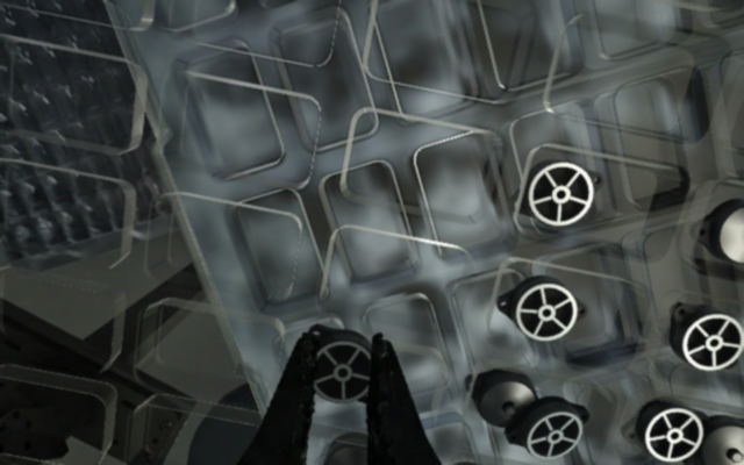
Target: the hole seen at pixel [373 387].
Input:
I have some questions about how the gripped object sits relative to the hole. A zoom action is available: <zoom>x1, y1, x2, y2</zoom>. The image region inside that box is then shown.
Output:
<zoom>110, 45, 530, 465</zoom>
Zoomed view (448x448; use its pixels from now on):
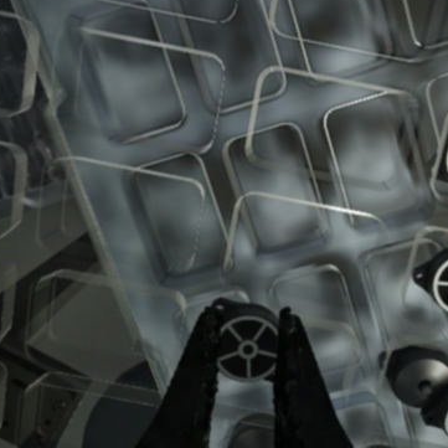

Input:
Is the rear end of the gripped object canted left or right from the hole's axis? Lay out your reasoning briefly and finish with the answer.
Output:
Leading end at (247, 338)
10 mm back along its center line: (248, 355)
If it were straight, that would be at (244, 357)
The difference has a component of 4.3 px right
At about 4.16 px/mm, that's 4.3 / 4.16 = 1.0 mm
Its rear end leans asin(1.0 / 10) = 6° that way, so its leading end points left
Final answer: Right

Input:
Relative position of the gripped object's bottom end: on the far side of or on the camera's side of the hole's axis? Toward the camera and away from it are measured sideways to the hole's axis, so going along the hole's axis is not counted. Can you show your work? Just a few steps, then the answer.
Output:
Leading end at (247, 338), hole at (280, 365)
Gap along the axis ≈ 8.7 mm
Pushed straight in, it lands at (250, 323)
Its miss has a component of 38.4 px towards the camera
Scale that way ≈ 3.34 px/mm
Offset = 38.4 / 3.34 = 11.5 mm
Final answer: Camera's side

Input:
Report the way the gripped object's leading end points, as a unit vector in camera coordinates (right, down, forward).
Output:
[-0.08, -0.18, 0.98]

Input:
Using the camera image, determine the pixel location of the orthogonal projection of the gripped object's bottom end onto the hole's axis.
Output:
(280, 382)
